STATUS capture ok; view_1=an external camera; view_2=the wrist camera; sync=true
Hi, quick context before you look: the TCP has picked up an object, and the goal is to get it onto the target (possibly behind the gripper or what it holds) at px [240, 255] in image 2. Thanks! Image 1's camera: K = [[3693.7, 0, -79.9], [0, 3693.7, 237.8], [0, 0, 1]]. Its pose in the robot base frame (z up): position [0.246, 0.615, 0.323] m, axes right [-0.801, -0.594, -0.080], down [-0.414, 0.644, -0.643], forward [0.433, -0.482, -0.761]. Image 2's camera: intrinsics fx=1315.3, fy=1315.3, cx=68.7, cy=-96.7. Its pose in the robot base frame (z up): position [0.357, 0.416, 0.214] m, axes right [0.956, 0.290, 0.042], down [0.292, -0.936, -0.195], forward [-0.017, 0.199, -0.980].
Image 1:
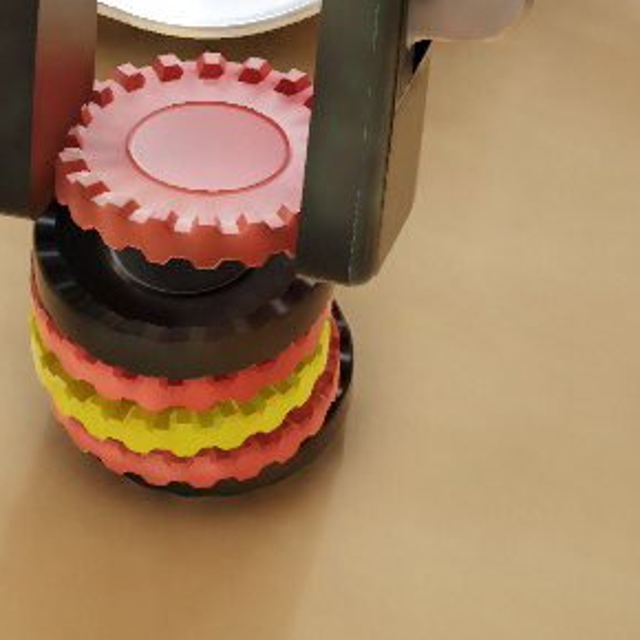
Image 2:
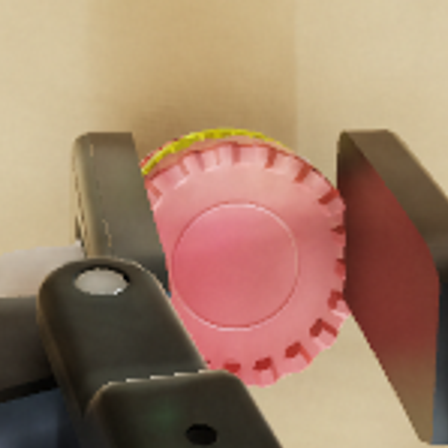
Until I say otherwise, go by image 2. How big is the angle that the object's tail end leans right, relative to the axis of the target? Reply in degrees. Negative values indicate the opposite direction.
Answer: 1

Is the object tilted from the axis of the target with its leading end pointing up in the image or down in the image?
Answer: up

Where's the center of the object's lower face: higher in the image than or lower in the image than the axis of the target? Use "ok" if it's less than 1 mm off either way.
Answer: ok

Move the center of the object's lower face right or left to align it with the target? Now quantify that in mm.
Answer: 3 mm right

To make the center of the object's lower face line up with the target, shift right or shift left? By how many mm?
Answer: 3 mm right

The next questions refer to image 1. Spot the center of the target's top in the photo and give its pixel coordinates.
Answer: (185, 224)

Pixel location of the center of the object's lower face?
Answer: (207, 179)

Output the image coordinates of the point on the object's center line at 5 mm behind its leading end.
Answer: (209, 138)

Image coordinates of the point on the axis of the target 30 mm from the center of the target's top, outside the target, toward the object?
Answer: (177, 25)

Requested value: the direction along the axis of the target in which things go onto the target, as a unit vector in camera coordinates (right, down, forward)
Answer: [0.08, 0.64, 0.76]

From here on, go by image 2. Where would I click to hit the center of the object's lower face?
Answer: (230, 255)

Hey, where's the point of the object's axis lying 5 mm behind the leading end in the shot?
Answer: (238, 268)

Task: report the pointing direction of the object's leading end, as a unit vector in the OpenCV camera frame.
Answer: [-0.06, -0.06, 1.00]

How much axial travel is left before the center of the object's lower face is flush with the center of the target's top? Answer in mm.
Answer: 9 mm

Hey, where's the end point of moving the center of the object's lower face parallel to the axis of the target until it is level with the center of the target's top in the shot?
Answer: (220, 251)

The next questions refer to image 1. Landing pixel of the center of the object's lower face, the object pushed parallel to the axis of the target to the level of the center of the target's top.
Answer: (209, 233)

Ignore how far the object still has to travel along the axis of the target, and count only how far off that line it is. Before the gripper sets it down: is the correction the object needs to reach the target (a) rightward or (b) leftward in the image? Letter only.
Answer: b

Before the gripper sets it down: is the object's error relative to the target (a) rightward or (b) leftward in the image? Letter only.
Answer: a

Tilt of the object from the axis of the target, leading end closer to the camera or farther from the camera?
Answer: closer

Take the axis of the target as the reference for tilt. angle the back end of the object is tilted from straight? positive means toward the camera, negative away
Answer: -14°
